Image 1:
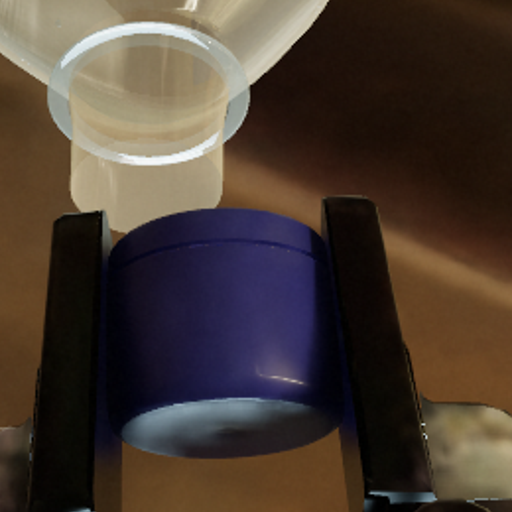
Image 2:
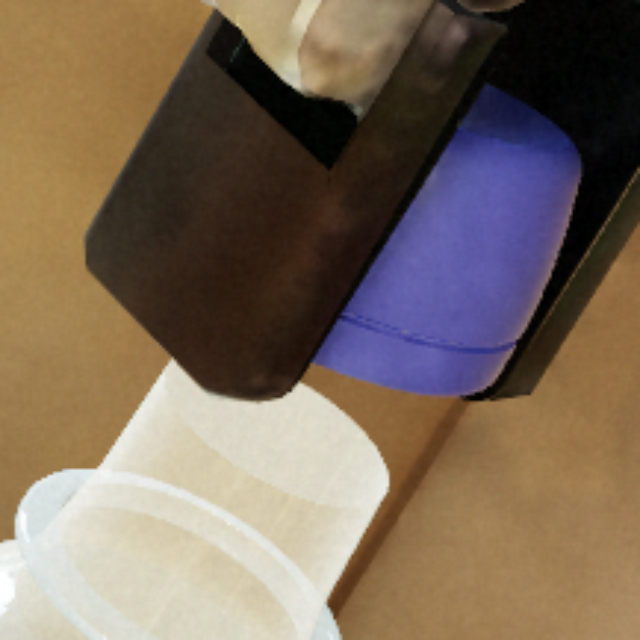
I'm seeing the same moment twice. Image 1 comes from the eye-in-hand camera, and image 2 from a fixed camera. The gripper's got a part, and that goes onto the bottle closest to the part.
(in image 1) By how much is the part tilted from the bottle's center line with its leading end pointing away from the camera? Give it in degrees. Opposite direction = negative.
-10
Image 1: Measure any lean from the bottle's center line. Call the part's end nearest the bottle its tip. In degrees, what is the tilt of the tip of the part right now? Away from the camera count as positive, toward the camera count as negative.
-10°
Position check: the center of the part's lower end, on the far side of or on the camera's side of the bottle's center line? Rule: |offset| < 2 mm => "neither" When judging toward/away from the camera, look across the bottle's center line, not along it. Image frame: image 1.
camera's side
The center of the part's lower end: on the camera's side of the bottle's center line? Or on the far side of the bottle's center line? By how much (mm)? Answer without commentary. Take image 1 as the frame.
6.9 mm to the camera's side
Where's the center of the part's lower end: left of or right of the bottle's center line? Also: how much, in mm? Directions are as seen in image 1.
9.8 mm right
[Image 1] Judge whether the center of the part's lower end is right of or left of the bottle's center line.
right
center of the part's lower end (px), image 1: [217, 255]
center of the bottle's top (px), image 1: [147, 189]
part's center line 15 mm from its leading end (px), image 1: [224, 371]
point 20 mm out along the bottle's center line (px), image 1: [144, 309]
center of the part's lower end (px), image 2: [335, 320]
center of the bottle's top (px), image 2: [278, 427]
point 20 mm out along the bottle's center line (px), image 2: [385, 249]
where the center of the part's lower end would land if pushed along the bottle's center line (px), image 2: [243, 472]
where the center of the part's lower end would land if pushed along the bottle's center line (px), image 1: [212, 158]
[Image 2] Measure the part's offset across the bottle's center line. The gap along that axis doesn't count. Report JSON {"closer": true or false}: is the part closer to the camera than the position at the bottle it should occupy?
{"closer": true}
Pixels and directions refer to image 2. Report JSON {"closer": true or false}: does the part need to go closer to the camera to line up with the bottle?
{"closer": false}
